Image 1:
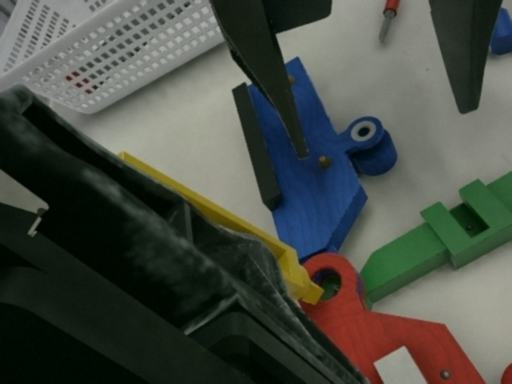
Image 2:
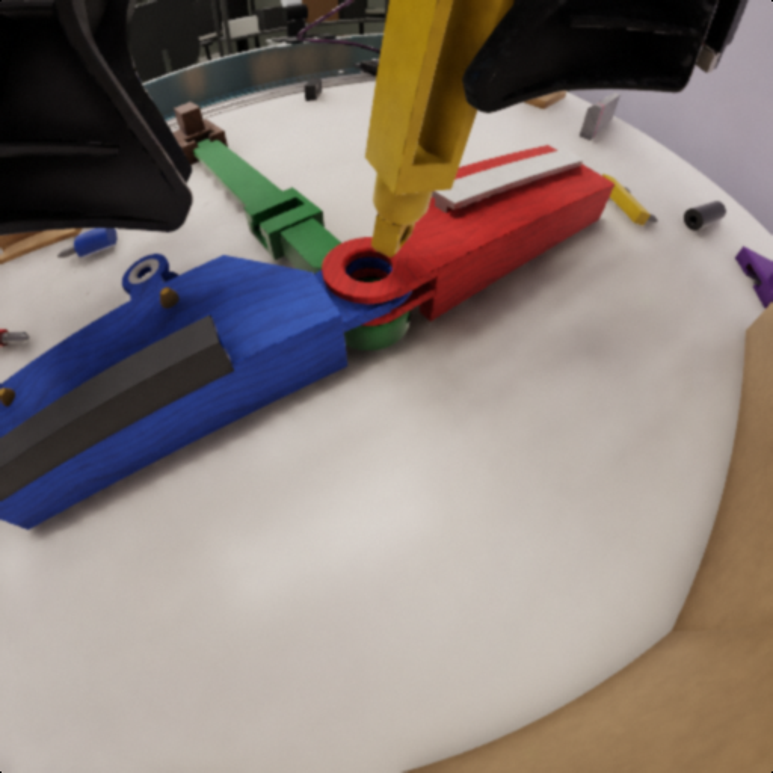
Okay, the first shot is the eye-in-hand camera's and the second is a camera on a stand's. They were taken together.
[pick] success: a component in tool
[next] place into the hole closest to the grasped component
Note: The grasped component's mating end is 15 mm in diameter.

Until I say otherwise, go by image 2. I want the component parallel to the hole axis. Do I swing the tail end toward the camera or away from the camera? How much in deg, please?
Away, 4°
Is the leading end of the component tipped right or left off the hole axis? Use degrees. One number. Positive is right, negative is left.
-7
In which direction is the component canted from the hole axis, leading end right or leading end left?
Left
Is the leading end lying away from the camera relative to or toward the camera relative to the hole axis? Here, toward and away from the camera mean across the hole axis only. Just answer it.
Toward
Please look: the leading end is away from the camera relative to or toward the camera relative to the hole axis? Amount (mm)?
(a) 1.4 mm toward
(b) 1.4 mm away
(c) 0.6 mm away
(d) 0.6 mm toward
a
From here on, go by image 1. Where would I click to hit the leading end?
(311, 291)
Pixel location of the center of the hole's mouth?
(324, 283)
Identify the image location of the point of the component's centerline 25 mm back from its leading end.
(286, 279)
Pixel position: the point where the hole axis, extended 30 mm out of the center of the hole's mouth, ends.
(302, 261)
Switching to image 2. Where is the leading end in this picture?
(390, 245)
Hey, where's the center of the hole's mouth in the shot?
(368, 264)
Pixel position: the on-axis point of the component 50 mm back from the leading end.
(419, 118)
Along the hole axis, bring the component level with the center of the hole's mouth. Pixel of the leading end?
(390, 266)
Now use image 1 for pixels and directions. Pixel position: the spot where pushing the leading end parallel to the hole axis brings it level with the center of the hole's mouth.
(318, 297)
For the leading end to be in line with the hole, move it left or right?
Right
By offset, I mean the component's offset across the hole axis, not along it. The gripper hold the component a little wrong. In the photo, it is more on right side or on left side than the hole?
Left side
